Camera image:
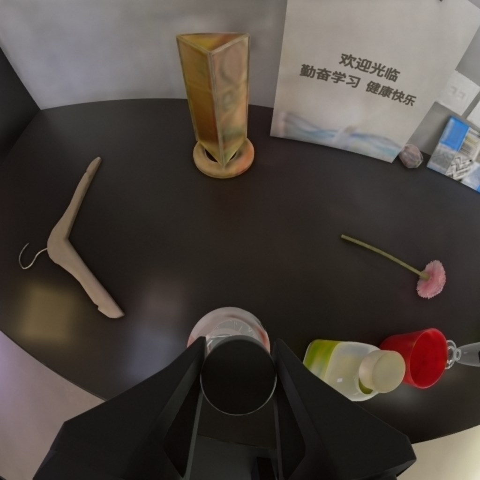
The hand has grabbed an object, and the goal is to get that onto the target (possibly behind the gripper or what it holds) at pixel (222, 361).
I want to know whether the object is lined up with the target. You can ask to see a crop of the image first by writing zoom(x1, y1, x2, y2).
zoom(170, 290, 320, 440)
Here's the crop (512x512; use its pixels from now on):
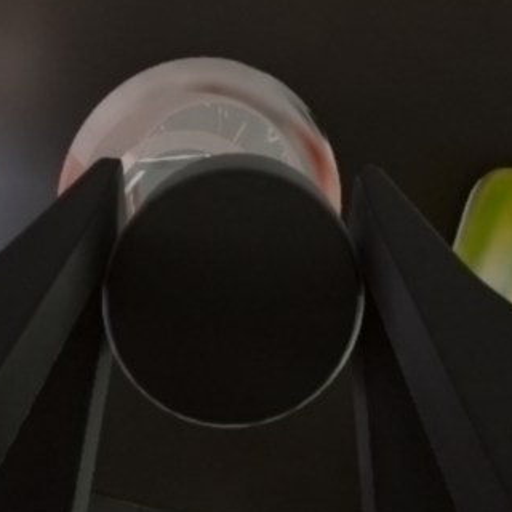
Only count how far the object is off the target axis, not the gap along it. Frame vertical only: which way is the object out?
Toward the bottom
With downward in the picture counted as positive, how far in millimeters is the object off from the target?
+2.1 mm
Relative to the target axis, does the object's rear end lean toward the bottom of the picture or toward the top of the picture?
Down
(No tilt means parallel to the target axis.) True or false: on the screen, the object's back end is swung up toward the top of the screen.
False
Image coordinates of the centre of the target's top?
[177, 242]
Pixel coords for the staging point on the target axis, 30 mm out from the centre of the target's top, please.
[158, 276]
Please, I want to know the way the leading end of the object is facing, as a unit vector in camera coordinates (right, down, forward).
[0.01, 0.29, 0.96]
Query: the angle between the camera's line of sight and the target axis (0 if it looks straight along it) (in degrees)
9°
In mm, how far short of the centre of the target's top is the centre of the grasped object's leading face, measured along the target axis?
Can't tell exactly from nearly end-on: roughly 11 to 25 mm. A side view would help.
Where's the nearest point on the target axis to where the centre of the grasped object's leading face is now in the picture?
[169, 257]
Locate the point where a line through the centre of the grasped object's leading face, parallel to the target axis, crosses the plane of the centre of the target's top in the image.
[235, 256]
